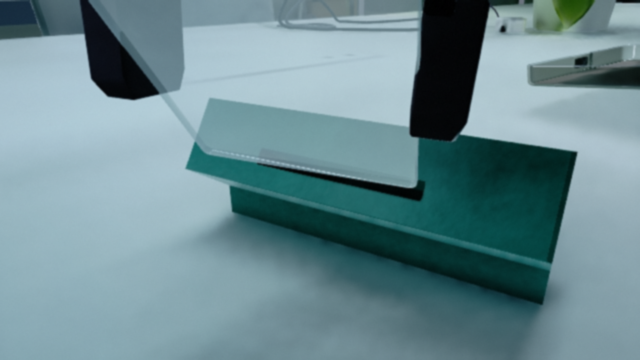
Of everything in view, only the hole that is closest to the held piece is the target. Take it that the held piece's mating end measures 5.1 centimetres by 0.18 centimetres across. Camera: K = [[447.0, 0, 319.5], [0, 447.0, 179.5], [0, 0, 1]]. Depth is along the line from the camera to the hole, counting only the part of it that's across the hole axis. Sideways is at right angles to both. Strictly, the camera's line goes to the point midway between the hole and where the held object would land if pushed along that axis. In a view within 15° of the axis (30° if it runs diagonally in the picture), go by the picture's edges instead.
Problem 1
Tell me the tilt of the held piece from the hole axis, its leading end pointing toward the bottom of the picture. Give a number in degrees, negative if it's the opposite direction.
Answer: +19
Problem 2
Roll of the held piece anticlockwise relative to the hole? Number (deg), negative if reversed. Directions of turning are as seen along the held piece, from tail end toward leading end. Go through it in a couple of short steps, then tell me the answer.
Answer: Across its leading end, its midline runs from (206, 151) to (417, 186)
Matched to the hole, that would run from (211, 141) to (413, 198)
So it's rolled about 7° anticlockwise
Answer: +7
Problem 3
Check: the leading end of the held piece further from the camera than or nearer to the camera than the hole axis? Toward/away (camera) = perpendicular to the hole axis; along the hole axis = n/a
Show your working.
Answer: Leading end at (304, 167), hole at (332, 171)
Gap along the axis ≈ 28.0 mm
Pushed straight in, it lands at (350, 193)
Its miss has a component of 26.0 px nearer to the camera
Scale that way ≈ 3.11 px/mm
Offset = 26.0 / 3.11 = 8.4 mm
Answer: Nearer
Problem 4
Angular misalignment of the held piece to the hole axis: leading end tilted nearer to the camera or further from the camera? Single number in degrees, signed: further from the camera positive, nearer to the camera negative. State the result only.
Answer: +5
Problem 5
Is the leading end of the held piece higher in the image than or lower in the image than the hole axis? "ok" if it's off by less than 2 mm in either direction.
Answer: Lower
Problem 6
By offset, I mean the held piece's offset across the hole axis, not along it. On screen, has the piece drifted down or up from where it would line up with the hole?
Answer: Down
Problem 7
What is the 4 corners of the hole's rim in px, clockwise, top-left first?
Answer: (261, 147), (426, 181), (421, 201), (256, 163)
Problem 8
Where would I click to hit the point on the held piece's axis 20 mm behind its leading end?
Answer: (282, 114)
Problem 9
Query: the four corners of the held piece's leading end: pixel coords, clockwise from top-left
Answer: (207, 148), (417, 182), (416, 189), (204, 154)
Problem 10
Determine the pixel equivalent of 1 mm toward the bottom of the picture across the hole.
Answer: 3.4
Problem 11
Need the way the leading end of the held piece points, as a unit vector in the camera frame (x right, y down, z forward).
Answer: [0.18, 0.47, 0.86]
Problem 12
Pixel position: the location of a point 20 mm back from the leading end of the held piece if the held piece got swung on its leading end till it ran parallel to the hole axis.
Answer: (255, 139)
